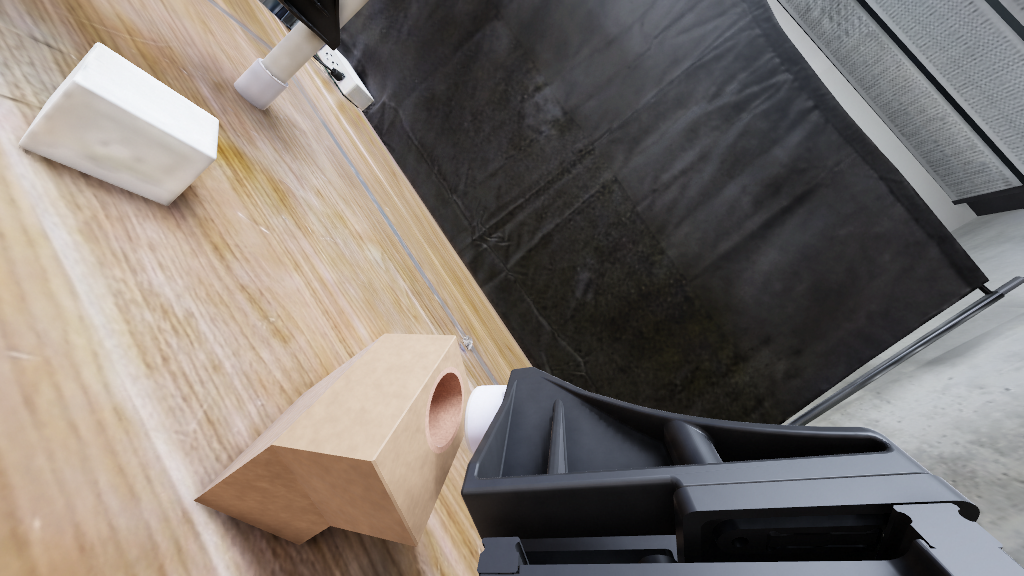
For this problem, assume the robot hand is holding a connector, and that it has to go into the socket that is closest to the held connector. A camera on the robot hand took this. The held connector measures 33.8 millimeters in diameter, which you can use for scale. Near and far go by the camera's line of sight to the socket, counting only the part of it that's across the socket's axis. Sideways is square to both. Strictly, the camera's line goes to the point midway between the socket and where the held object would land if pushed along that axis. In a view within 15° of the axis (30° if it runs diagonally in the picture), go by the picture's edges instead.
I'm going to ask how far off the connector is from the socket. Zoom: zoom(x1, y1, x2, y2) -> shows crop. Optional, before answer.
zoom(370, 340, 520, 490)
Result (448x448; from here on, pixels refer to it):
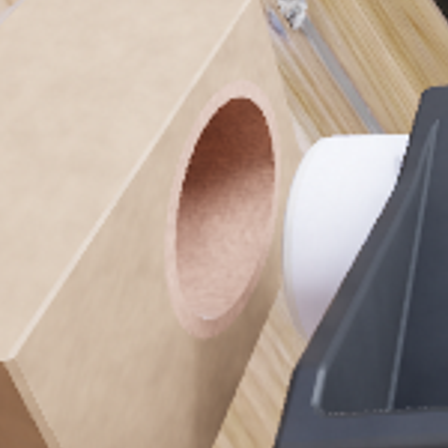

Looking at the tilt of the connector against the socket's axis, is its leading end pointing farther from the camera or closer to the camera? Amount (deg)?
farther, 4.6°

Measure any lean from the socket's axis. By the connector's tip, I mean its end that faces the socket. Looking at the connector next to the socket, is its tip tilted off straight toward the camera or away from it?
Its tip is tilted off away from the camera.
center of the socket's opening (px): (230, 203)
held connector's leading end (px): (324, 238)
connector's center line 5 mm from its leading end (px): (351, 239)
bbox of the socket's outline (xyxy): [175, 96, 274, 318]
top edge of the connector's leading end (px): (330, 137)
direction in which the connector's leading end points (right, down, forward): [-0.94, 0.12, 0.31]
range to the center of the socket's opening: 17.9 cm
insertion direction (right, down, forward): [-0.96, 0.02, 0.27]
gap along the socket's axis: 18.8 mm
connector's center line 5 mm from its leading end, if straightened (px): (352, 241)
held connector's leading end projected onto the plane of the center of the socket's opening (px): (227, 228)
